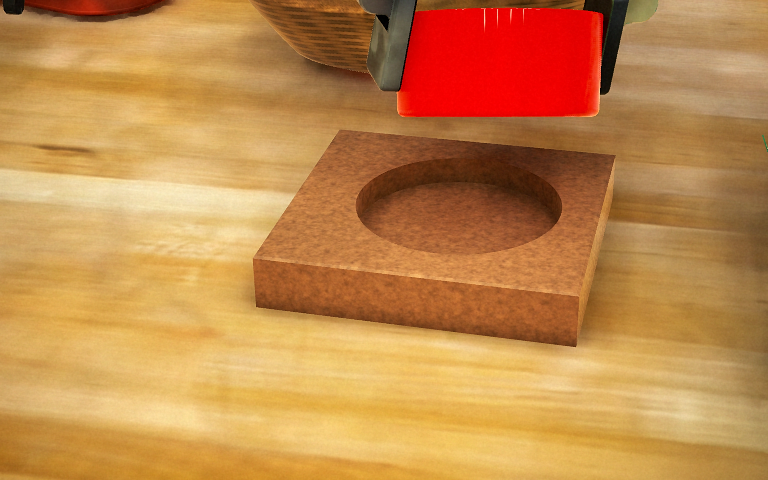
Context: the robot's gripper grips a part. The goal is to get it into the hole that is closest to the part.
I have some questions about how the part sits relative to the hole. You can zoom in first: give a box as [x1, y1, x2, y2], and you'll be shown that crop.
[310, 0, 740, 430]
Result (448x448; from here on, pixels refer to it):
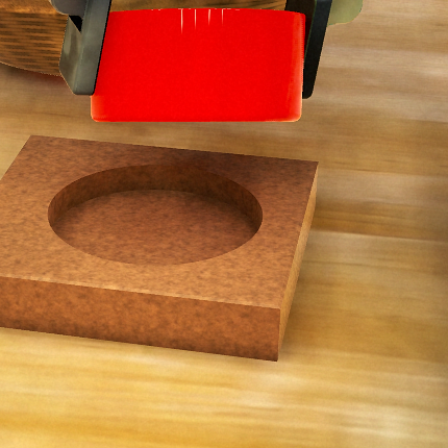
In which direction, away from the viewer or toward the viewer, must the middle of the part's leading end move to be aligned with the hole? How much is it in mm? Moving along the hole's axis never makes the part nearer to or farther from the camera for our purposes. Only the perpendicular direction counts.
toward, 9.1 mm
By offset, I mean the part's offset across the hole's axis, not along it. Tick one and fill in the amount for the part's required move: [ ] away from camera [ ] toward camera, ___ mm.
Toward camera, 9.1 mm
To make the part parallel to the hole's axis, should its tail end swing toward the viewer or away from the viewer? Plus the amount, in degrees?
toward, 24 degrees
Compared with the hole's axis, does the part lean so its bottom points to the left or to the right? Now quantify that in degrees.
right, 1 degree
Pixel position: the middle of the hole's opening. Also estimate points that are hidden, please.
[154, 211]
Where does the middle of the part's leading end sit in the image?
[195, 121]
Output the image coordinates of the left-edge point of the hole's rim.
[47, 210]
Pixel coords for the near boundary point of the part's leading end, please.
[196, 121]
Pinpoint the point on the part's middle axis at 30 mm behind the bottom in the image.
[195, 31]
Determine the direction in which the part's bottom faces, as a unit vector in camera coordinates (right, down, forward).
[0.00, 1.00, 0.09]
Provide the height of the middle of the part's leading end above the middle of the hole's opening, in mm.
29.7 mm
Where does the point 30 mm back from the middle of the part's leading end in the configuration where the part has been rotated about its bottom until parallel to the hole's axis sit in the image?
[197, 37]
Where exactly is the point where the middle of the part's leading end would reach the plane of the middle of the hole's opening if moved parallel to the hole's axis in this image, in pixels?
[193, 200]
